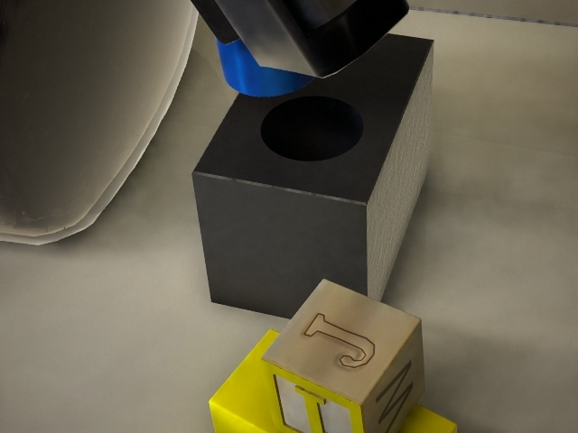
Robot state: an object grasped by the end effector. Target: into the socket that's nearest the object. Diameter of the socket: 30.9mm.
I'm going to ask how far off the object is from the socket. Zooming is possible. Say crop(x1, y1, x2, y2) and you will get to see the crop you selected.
crop(80, 0, 370, 290)
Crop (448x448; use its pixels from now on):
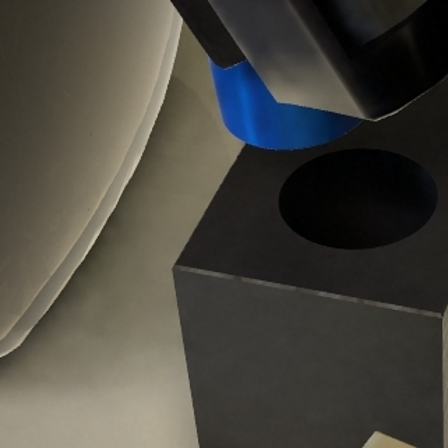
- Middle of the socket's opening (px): [357, 197]
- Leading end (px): [298, 103]
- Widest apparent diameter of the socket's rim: 160 px
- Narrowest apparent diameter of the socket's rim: 100 px
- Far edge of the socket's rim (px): [353, 148]
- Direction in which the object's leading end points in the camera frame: [0.14, 0.72, 0.68]
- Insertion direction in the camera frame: [0.05, 0.72, 0.69]
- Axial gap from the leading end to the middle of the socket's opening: 0.0212 m
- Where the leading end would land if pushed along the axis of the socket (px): [305, 192]

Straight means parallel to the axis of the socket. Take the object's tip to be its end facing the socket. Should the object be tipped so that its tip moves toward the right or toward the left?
Its tip should move toward the left.

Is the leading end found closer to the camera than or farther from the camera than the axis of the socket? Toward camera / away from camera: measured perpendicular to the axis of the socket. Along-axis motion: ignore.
Farther

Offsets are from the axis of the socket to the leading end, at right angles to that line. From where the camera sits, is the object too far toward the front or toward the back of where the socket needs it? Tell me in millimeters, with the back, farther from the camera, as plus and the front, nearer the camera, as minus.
+2.7 mm

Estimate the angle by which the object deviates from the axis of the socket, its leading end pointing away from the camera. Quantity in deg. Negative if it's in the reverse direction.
-0.5

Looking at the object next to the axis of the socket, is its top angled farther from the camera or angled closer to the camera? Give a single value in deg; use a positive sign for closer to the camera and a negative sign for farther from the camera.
-0.5
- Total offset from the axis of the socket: 0.0104 m
